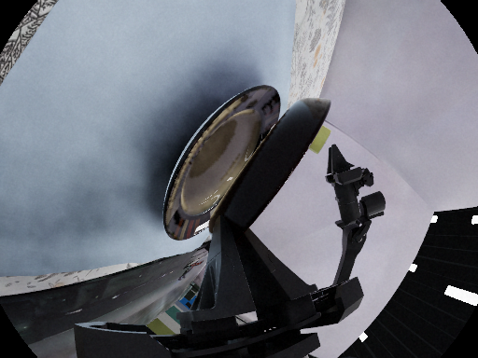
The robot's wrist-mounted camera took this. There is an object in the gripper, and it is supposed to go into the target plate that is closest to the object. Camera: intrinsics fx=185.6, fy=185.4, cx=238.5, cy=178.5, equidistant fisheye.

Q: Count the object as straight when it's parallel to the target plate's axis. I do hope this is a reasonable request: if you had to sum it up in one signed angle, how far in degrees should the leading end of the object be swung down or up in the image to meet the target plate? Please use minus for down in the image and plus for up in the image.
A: -2.3°
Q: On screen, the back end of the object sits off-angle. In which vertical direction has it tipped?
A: Down
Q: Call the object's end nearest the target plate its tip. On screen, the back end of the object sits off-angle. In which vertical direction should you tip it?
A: Up
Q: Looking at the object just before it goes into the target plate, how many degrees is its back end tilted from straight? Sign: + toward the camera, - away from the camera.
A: -11.8°
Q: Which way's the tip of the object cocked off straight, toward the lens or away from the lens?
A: Toward
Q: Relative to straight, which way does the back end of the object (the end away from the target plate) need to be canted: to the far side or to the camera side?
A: Camera side
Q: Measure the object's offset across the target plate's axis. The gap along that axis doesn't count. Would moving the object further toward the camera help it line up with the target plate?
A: No
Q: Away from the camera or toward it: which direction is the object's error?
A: Toward the camera.
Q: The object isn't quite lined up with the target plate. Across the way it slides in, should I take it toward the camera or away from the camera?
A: away
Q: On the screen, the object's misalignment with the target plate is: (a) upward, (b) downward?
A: (a) upward
